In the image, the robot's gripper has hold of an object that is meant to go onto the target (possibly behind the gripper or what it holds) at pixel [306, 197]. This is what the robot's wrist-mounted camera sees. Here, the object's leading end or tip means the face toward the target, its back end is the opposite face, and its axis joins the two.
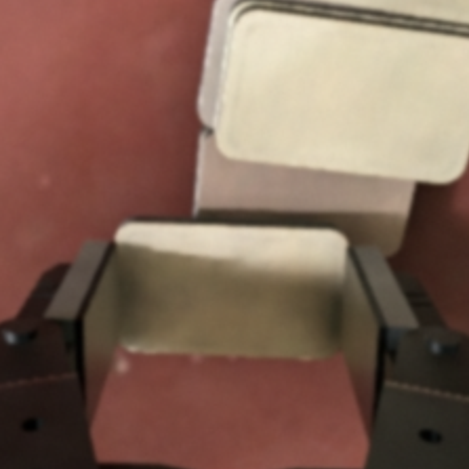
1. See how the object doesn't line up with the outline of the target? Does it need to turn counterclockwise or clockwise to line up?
clockwise
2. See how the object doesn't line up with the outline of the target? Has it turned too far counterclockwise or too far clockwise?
counterclockwise
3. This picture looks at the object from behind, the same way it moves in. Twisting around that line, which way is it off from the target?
Counterclockwise.
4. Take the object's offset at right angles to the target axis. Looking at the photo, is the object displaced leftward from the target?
Yes
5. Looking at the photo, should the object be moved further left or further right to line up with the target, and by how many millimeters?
Further right, 19.9 mm
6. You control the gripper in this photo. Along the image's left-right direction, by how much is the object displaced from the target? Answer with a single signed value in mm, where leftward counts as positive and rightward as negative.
+19.9 mm
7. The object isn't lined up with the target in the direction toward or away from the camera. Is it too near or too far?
Too far
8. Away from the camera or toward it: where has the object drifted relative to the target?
Away from it
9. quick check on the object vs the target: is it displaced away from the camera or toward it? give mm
away from the camera, 9.8 mm
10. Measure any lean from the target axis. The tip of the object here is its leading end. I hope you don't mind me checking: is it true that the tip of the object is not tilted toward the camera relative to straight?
Yes
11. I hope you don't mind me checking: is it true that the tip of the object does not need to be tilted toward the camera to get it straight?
No
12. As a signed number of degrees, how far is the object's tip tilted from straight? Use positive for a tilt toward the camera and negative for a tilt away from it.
-11°
